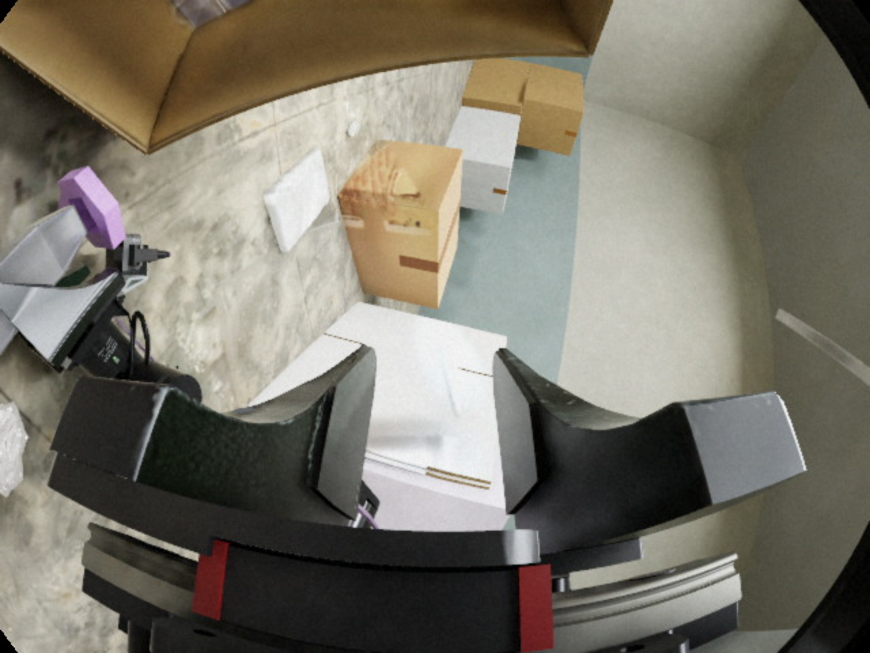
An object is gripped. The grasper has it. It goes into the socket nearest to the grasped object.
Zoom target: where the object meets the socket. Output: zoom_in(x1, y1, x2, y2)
zoom_in(0, 150, 150, 300)
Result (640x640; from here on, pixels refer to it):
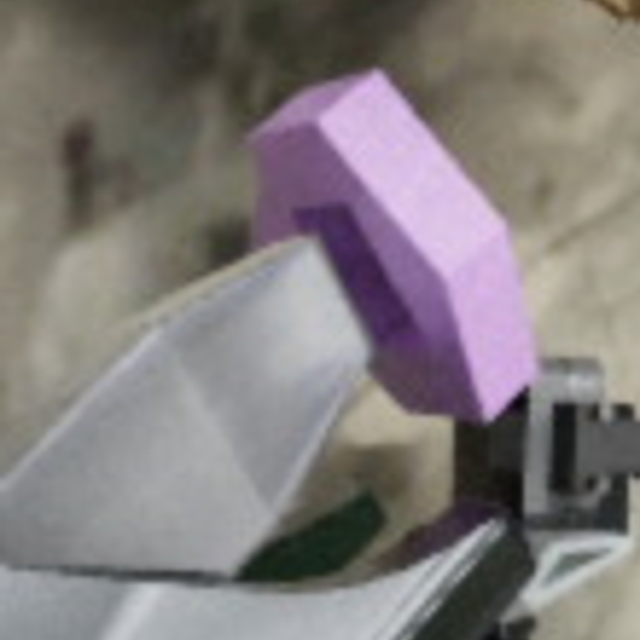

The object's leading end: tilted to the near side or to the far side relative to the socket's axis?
far side

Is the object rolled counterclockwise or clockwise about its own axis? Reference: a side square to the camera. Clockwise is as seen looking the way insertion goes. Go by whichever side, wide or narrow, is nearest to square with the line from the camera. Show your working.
Across its leading end, its midline runs from [293, 237] to [355, 354]
Square to the camera, that would run from [288, 239] to [359, 352]
So it's rolled about 12° clockwise
Answer: clockwise

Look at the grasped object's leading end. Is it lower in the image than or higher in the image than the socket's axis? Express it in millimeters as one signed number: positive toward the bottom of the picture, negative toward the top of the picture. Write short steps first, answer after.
Leading end at [323, 296], socket at [359, 281]
Gap along the axis ≈ 9.9 mm
Pushed straight in, it lands at [354, 266]
Its miss has a component of 13.8 px toward the top of the picture
Scale that way ≈ 4.2 px/mm
Offset = 13.8 / 4.2 = 3.3 mm
Answer: -3.3
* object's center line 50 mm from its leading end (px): [162, 451]
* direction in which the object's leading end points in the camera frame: [0.21, -0.73, 0.66]
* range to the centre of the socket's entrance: 39.4 cm
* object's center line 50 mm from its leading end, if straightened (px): [166, 461]
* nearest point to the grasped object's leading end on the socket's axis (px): [328, 310]
